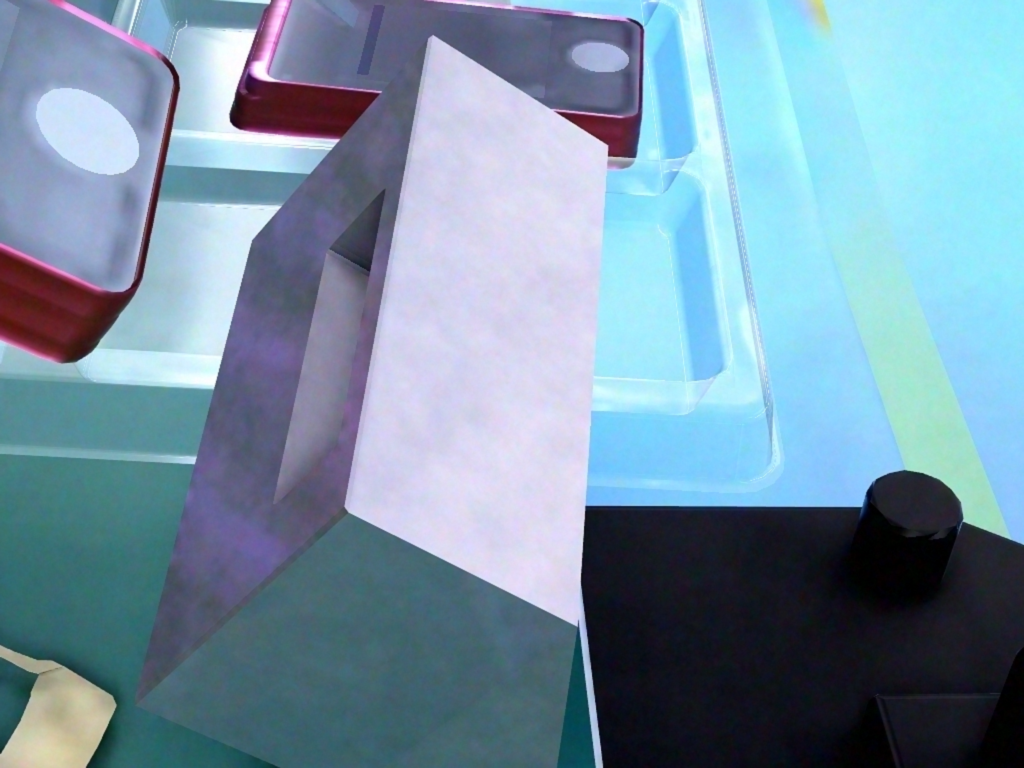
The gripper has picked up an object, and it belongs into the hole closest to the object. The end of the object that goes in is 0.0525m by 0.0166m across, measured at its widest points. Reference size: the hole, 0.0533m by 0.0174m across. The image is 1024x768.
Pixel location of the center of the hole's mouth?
[331, 339]

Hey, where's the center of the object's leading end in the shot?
[138, 214]

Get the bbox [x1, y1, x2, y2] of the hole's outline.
[271, 185, 386, 508]

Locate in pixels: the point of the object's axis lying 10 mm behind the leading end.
[74, 183]

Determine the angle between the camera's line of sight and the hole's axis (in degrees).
73

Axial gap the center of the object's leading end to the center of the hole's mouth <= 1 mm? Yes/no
no

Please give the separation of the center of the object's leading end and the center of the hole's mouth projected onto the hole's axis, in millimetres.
32.2

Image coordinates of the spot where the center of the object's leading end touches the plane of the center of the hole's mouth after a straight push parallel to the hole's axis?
[329, 318]

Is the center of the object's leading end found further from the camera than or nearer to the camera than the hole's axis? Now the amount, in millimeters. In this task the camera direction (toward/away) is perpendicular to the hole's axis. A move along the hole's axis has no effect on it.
6.0 mm further

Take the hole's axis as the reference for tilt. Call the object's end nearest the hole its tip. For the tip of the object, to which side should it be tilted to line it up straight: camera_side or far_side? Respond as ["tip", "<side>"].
["tip", "camera_side"]

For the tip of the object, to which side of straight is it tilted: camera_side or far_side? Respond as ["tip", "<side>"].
["tip", "far_side"]

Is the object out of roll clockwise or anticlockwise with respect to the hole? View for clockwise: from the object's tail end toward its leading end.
anticlockwise

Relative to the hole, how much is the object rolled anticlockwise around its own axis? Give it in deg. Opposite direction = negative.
2

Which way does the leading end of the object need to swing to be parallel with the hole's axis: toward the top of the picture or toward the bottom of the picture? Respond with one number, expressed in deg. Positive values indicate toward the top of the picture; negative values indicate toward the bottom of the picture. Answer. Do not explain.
-3

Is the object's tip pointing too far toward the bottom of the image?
No

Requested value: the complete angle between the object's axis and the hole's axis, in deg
4
